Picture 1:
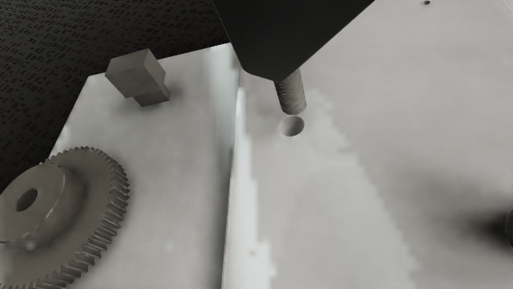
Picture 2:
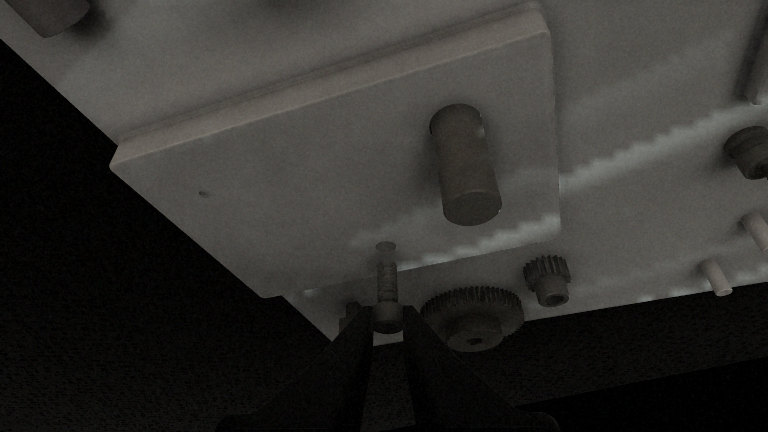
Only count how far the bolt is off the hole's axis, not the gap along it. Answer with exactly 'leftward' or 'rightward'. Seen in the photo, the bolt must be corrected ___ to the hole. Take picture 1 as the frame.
leftward
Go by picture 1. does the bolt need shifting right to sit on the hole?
no
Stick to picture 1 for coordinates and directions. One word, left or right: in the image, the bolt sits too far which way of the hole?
right
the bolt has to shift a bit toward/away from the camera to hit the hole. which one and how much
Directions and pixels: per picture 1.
away, 1.7 mm
